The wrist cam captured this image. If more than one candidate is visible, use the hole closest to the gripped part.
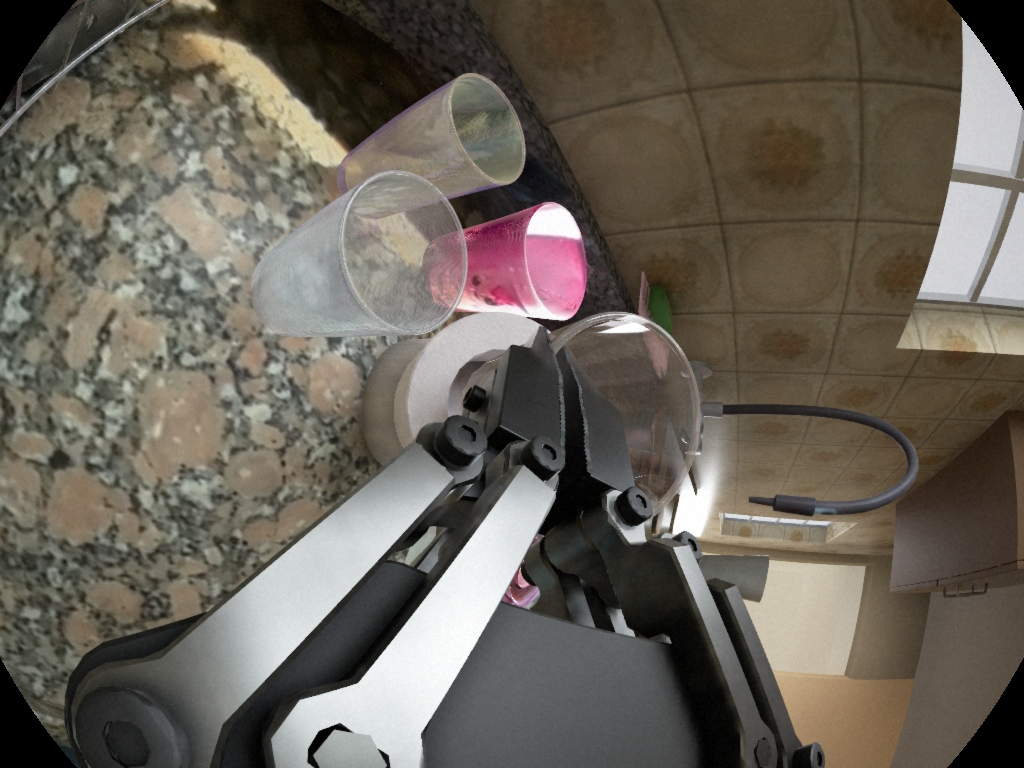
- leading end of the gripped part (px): (508, 407)
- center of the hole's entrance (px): (504, 406)
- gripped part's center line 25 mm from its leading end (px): (529, 411)
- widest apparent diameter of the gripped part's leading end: 100 px
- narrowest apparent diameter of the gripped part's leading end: 93 px
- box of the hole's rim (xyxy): [446, 349, 556, 464]
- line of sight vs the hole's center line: 22°
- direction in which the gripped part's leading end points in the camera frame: [-0.38, 0.00, 0.93]
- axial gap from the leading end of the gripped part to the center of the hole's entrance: 4.4 mm
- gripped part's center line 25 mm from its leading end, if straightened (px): (529, 405)
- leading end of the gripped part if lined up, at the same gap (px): (507, 406)
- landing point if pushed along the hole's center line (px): (504, 408)
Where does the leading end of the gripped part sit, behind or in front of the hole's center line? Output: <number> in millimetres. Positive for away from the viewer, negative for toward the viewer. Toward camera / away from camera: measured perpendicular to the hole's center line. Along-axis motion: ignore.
0.0
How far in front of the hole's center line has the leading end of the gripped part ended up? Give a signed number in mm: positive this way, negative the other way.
0.0
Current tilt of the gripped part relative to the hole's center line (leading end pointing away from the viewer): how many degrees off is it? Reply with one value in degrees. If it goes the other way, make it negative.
1
